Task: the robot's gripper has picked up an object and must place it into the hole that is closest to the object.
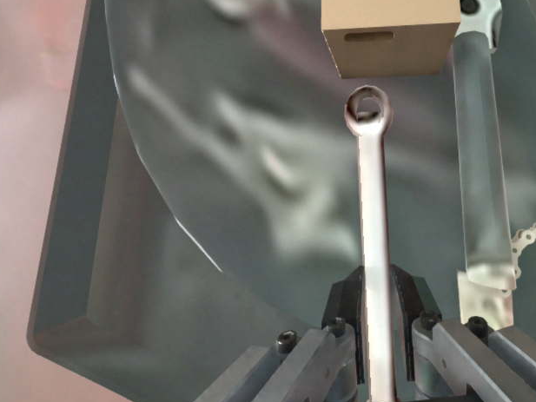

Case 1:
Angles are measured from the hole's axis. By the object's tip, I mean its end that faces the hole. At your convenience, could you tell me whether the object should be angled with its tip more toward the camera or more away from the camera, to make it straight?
Away
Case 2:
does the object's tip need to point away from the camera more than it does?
yes
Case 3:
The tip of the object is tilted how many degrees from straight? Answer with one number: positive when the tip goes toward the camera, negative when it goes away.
+9°
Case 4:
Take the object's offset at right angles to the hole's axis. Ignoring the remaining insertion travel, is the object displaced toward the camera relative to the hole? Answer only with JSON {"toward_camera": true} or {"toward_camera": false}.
{"toward_camera": false}
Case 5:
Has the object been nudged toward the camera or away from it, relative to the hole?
Away from it
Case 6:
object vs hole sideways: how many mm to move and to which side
1.8 mm, right
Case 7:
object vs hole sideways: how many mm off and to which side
1.8 mm, left
